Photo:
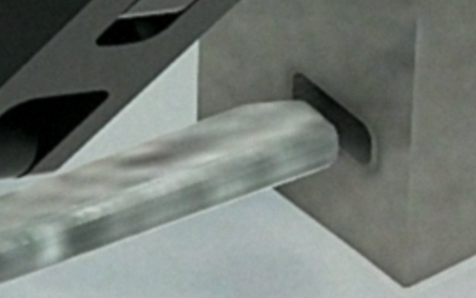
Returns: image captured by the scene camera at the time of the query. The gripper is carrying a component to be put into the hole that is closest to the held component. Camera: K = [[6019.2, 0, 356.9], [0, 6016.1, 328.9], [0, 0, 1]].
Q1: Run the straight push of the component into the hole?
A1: No. Swing the component's rear end 3 deg toward the bottom of the picture and 3 deg further from the camera, pivoting on its leading end. Turn it 15 deg clockwise, as seen from its rear end. Then slide it straight in.
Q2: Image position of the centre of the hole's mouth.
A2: (331,118)
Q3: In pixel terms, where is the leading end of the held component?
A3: (319,121)
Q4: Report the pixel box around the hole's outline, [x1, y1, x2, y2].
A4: [292, 73, 371, 163]
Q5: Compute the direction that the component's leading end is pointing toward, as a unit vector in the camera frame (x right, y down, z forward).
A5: [0.78, -0.31, 0.54]
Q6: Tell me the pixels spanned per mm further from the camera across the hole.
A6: 4.0
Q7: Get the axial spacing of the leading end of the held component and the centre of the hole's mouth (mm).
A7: 1.6
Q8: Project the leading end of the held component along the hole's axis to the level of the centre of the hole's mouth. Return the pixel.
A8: (329,117)
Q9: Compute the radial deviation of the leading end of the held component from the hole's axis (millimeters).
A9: 0.4
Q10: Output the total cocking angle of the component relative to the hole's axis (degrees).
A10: 4
